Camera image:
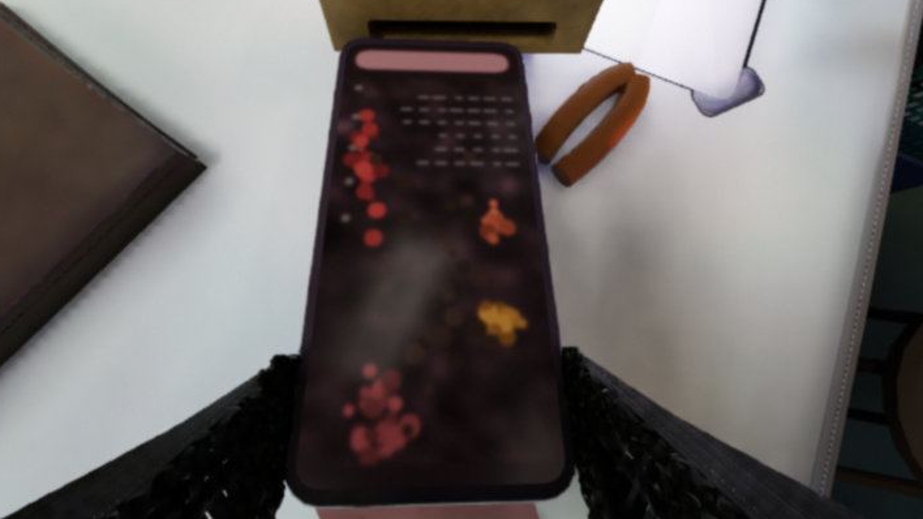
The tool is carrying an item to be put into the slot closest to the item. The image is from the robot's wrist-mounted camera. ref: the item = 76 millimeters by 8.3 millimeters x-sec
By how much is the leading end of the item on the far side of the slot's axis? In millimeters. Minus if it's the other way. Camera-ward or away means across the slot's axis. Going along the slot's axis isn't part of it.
3.6
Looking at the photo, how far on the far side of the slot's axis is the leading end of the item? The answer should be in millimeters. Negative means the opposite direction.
3.6
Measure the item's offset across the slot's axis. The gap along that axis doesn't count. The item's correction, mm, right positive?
12.7 mm
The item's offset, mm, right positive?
-12.7 mm
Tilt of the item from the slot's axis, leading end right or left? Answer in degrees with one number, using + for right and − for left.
0.2
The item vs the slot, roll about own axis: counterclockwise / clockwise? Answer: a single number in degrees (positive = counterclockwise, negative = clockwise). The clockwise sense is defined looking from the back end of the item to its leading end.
-1.0
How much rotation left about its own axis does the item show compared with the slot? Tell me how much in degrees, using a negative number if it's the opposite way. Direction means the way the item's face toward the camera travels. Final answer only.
-1.0
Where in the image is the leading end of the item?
(432, 46)
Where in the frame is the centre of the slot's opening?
(462, 33)
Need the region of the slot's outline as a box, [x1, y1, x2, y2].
[368, 20, 556, 45]
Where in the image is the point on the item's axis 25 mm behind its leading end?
(432, 91)
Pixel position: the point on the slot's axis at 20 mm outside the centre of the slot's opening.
(464, 68)
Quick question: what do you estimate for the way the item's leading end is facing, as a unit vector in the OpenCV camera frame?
[-0.01, -0.94, 0.35]
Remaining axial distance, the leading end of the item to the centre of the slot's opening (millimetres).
2.4 mm
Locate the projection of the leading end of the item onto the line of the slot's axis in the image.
(462, 37)
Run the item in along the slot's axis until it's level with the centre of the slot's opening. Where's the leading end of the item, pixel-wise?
(432, 43)
